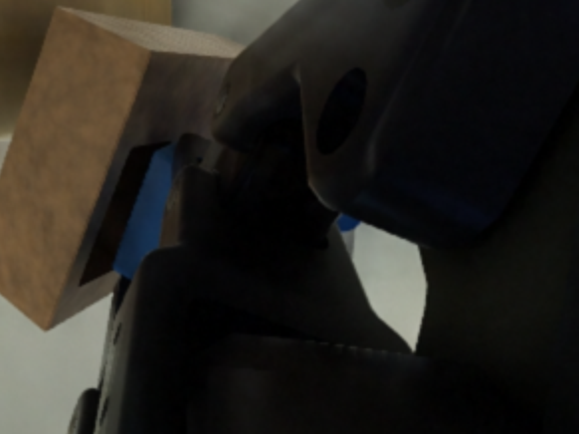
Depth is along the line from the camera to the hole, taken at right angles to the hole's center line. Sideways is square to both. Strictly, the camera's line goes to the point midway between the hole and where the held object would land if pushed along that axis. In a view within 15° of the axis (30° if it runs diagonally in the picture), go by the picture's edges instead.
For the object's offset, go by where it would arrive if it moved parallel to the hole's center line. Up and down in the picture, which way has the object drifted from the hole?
Up

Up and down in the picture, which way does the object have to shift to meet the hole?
Down

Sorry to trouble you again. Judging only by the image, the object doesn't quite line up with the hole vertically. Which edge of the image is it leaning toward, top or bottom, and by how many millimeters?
Top, 5 mm

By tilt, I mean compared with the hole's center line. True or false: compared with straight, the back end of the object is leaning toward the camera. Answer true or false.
false

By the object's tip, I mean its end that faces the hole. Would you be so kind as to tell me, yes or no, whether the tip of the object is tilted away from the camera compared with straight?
No

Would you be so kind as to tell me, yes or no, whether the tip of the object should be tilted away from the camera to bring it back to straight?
Yes
